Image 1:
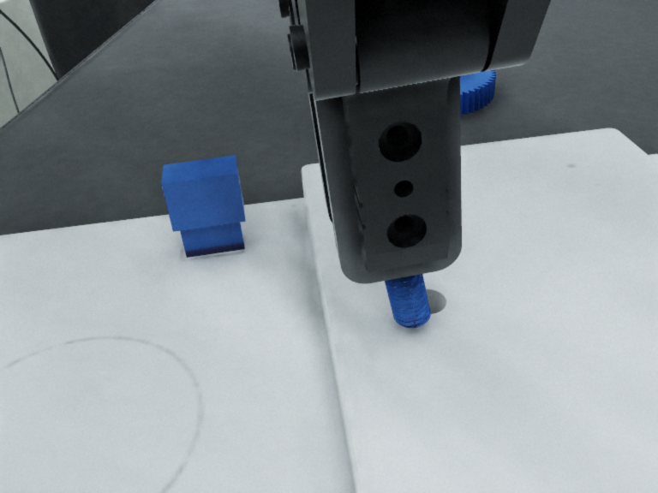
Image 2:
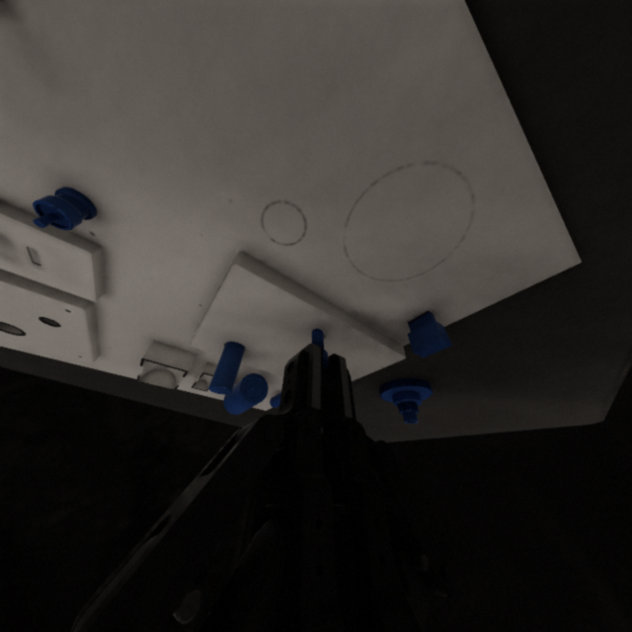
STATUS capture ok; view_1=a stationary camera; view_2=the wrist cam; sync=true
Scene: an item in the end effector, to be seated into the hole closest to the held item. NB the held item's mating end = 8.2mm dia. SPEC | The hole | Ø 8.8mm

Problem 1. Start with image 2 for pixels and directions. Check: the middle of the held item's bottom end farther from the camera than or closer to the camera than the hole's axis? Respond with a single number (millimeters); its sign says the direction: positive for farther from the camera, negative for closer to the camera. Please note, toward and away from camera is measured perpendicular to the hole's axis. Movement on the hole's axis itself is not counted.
-7.5
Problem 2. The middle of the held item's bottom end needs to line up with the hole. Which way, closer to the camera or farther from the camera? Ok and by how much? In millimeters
farther, 7.5 mm
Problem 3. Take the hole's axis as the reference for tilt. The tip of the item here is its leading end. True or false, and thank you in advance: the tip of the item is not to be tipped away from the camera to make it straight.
True
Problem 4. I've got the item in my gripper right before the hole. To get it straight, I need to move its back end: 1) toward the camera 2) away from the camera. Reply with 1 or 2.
2
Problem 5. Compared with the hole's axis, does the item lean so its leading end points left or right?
left
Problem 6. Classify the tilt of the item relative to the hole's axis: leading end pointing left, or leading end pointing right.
left
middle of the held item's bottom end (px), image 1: (412, 315)
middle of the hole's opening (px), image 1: (426, 300)
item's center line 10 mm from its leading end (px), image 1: (404, 282)
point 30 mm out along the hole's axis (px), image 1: (428, 186)
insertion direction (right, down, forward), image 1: [0.07, 0.82, 0.57]
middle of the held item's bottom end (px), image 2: (317, 332)
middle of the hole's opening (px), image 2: (320, 336)
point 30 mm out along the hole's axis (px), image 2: (318, 374)
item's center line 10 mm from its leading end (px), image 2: (317, 342)
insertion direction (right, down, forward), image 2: [0.04, -0.76, 0.65]
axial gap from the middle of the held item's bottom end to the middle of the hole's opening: 1.7 mm
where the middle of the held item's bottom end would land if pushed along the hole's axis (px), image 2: (317, 330)
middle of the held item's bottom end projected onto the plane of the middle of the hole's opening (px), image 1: (412, 321)
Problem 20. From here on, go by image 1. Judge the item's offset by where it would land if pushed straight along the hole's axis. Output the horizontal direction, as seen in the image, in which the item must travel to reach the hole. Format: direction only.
right
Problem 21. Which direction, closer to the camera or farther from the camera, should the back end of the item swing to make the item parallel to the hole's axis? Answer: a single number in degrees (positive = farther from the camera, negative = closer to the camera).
6
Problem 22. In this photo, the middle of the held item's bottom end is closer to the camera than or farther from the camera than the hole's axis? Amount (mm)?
closer, 7.1 mm
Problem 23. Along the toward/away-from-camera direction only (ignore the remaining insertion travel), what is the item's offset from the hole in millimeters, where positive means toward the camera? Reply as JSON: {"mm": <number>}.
{"mm": 7.1}
